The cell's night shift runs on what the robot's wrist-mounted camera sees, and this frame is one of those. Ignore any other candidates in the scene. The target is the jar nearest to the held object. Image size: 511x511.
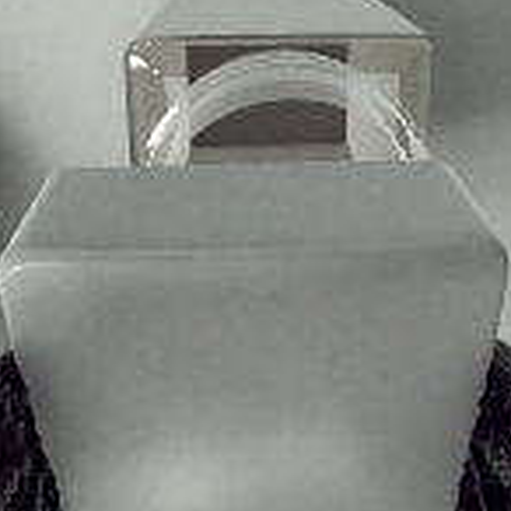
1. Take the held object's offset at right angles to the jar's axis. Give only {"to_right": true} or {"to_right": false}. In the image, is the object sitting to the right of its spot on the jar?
{"to_right": false}
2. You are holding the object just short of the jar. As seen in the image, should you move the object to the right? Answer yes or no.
Yes
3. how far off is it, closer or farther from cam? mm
farther, 11.6 mm
